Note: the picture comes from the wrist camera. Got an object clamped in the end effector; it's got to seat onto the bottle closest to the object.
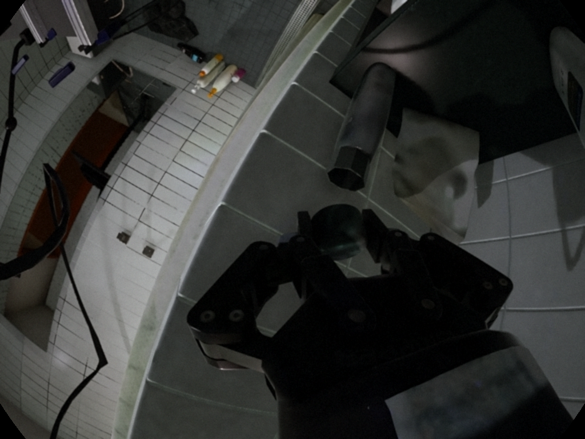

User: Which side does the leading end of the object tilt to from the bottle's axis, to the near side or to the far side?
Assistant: Far side

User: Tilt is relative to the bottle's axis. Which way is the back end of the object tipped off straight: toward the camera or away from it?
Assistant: The back end is tipped toward the camera.

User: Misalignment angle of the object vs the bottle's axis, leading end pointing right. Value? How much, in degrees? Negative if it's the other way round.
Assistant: -23.9

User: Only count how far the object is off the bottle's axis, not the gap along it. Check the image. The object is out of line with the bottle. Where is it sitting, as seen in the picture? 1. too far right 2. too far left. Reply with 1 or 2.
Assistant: 1

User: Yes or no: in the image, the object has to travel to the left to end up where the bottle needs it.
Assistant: Yes
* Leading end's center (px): [335, 219]
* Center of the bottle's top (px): [345, 179]
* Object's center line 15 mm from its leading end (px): [339, 238]
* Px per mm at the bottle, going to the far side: 0.7
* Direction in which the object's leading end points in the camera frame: [-0.05, -0.81, 0.58]
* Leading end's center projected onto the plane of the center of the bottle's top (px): [348, 180]
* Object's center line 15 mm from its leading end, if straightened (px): [329, 239]
